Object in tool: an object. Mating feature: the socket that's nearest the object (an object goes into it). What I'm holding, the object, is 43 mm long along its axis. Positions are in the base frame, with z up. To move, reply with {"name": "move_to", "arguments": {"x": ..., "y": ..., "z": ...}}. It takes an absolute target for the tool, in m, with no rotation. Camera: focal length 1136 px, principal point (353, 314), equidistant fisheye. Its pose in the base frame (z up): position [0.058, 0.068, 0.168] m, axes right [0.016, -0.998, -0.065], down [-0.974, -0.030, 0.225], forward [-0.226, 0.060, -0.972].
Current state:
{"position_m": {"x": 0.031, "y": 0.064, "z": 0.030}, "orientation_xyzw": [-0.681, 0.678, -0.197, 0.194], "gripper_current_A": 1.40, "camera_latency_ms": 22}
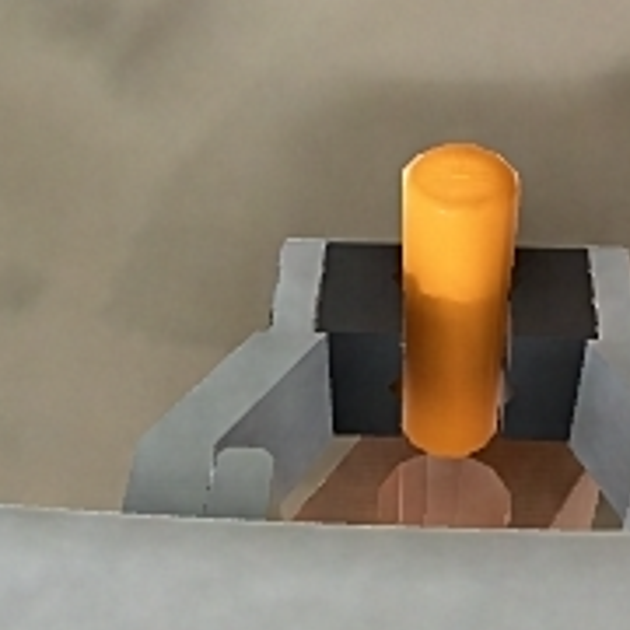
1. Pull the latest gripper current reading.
1.40 A
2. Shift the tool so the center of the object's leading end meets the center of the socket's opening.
{"name": "move_to", "arguments": {"x": 0.021, "y": 0.064, "z": 0.034}}
